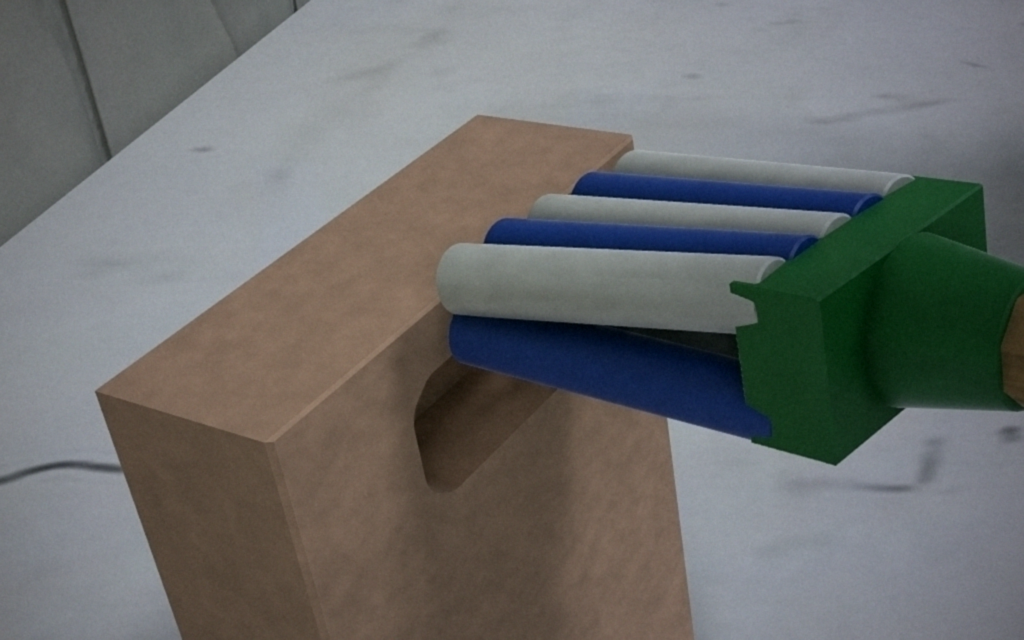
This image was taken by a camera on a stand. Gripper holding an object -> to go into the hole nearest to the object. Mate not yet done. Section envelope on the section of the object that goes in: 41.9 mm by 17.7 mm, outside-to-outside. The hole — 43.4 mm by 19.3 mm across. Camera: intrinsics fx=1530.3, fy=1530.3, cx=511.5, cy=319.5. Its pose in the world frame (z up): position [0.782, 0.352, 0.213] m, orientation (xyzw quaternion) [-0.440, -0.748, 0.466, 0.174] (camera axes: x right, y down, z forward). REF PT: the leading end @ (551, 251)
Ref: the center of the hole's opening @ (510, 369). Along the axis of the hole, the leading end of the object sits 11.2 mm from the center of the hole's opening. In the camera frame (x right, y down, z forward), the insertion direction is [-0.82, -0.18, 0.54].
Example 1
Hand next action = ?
Swing the object's back end 11° farther from the camera, pivoting on its leading end. Twist it 4° counterclockwise, as seen from its back end. Move the object 16.8 mm down in the image and 13.9 mm farther from the camera. Then guide it straight in.

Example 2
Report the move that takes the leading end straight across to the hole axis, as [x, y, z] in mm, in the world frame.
[-1.1, 0.0, -21.8]

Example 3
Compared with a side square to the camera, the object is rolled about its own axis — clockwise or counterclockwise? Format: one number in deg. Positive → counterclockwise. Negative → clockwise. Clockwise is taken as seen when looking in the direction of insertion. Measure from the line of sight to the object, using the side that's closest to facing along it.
+30

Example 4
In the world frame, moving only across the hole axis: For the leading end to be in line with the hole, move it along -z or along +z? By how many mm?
21.8 mm -z

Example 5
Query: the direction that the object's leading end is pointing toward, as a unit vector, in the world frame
[-0.16, -0.98, -0.10]

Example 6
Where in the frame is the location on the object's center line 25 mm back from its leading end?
(702, 280)

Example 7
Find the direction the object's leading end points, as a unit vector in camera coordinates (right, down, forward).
[-0.70, -0.17, 0.69]

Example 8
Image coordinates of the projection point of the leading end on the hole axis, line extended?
(577, 385)

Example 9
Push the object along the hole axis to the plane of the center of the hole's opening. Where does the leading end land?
(481, 238)
